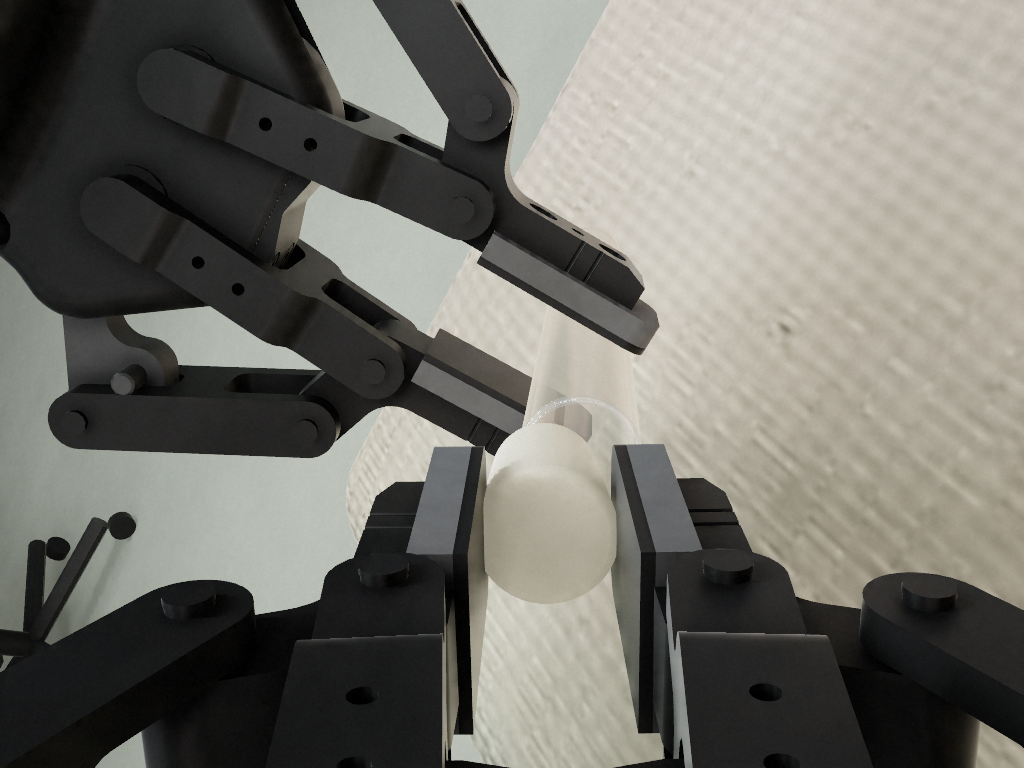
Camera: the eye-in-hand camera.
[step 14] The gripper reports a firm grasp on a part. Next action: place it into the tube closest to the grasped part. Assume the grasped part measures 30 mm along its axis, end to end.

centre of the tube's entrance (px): (579, 457)
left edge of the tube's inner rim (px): (524, 451)
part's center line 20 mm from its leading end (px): (546, 513)
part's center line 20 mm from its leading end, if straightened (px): (537, 520)
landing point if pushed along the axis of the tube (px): (546, 457)
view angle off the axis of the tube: 19°
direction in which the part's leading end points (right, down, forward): [0.01, -0.22, 0.98]
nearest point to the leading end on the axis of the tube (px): (578, 472)
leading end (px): (544, 471)
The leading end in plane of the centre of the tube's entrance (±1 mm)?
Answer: no
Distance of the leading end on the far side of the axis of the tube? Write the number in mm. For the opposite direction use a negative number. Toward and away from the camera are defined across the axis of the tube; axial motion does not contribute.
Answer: 0.5
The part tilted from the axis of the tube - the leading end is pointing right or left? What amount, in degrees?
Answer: 3° left
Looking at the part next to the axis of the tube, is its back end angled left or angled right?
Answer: right
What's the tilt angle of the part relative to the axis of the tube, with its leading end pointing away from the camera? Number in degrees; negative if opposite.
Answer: 3
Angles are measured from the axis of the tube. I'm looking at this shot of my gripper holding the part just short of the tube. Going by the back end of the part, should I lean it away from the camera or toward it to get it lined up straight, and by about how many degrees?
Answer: Away from the camera, 3°
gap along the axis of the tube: 7.0 mm
